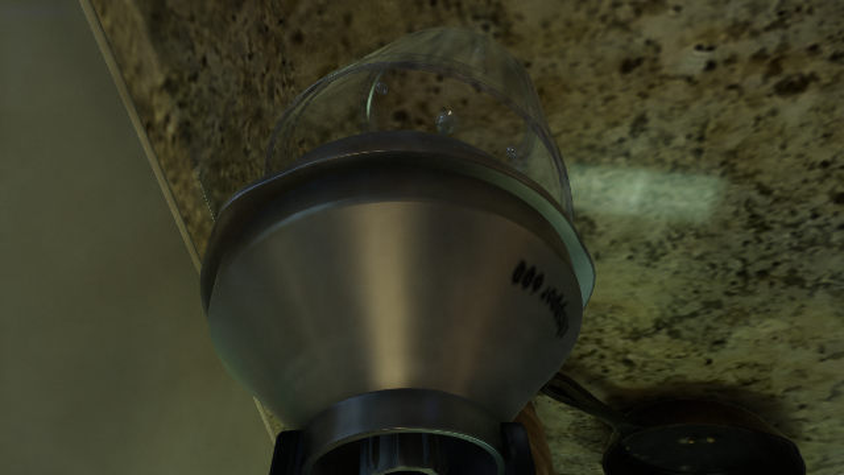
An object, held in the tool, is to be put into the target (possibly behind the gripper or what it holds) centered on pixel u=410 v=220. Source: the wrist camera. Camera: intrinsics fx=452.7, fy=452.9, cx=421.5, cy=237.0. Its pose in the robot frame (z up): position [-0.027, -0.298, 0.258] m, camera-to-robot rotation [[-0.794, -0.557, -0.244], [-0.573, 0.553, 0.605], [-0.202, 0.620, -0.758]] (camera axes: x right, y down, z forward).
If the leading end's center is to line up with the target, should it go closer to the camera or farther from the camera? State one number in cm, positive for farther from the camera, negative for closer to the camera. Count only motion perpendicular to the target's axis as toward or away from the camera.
-0.78
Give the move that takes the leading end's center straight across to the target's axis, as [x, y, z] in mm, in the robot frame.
[4.0, -6.9, 0.0]
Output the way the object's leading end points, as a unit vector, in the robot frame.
[0.22, 0.14, -0.97]
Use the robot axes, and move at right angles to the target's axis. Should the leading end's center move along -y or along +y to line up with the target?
-y
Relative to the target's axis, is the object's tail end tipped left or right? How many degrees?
14.5° right
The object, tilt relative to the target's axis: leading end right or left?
Left
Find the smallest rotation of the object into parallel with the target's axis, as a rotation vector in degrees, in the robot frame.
[-8, 13, 0]
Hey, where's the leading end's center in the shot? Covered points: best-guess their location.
(398, 263)
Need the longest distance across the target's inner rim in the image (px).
306
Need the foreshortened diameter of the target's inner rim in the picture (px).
242
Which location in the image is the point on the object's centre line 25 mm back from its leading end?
(399, 309)
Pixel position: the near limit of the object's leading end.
(443, 134)
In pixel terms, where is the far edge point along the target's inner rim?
(377, 309)
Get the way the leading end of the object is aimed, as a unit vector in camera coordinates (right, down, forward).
[-0.06, -0.64, 0.76]
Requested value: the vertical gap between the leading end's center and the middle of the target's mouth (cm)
1.99
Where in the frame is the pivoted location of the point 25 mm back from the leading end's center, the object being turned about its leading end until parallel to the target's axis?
(382, 307)
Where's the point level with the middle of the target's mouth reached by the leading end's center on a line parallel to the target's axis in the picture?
(409, 234)
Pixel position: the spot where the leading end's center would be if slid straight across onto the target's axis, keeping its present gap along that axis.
(399, 249)
